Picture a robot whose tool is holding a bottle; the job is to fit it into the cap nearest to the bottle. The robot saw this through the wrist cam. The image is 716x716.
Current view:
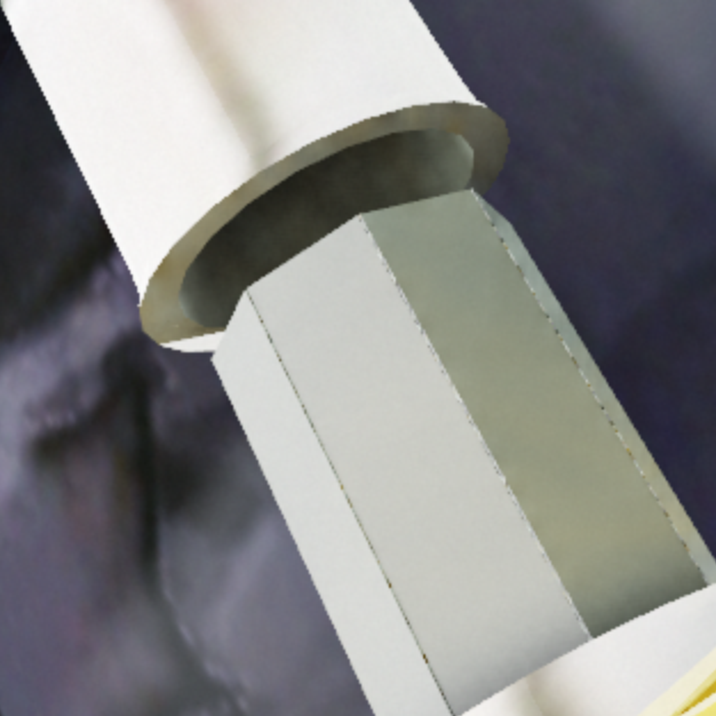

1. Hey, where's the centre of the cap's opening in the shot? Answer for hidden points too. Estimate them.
[329, 233]
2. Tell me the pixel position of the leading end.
[362, 288]
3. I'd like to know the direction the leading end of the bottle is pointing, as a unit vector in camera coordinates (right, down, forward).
[-0.41, -0.74, 0.53]
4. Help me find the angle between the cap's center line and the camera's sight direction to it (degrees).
68°
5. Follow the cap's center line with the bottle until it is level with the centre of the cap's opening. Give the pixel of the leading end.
[314, 205]
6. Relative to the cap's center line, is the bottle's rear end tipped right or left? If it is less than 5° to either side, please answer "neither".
neither
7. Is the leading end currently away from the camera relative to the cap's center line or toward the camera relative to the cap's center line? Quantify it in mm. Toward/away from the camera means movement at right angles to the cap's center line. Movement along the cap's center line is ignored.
toward, 4.5 mm
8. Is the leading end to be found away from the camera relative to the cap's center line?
no
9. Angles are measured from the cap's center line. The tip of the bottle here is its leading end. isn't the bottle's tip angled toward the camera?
no
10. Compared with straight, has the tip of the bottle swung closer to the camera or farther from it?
farther
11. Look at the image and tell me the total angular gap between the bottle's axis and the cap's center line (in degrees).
3°
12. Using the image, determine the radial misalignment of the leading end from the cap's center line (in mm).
4.5 mm
